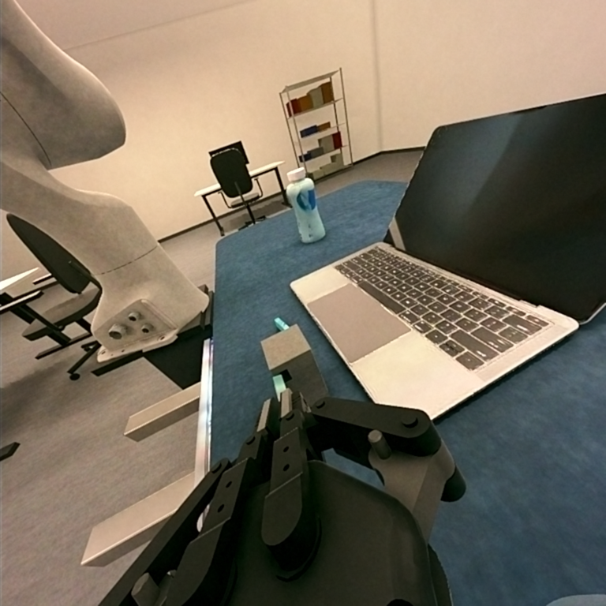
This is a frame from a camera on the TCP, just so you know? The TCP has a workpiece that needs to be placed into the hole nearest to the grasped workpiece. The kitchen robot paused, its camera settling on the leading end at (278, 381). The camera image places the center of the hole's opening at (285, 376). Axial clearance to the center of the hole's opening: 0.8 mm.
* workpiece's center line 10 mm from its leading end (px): (280, 390)
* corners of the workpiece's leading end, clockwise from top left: (272, 376), (281, 374), (283, 385), (275, 387)
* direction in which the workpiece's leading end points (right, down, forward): [-0.33, -0.48, 0.81]
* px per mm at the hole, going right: 1.1
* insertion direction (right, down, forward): [-0.36, -0.49, 0.79]
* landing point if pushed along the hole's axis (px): (277, 380)

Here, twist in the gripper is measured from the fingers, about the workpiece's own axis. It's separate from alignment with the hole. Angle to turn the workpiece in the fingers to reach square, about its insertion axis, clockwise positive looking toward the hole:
-20.6°

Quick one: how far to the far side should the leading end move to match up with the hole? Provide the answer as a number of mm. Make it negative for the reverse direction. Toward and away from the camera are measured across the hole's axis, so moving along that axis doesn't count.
-1.0

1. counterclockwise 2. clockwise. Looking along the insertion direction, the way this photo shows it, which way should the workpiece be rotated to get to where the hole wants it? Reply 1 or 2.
1

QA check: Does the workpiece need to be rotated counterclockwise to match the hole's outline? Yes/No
Yes

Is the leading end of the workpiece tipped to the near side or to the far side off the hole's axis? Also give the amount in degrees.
far side, 1.2°

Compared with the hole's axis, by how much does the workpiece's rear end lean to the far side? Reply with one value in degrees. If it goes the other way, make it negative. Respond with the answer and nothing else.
-1.2

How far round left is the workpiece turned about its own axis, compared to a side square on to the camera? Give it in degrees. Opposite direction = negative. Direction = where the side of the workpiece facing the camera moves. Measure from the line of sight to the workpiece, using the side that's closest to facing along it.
-4.2
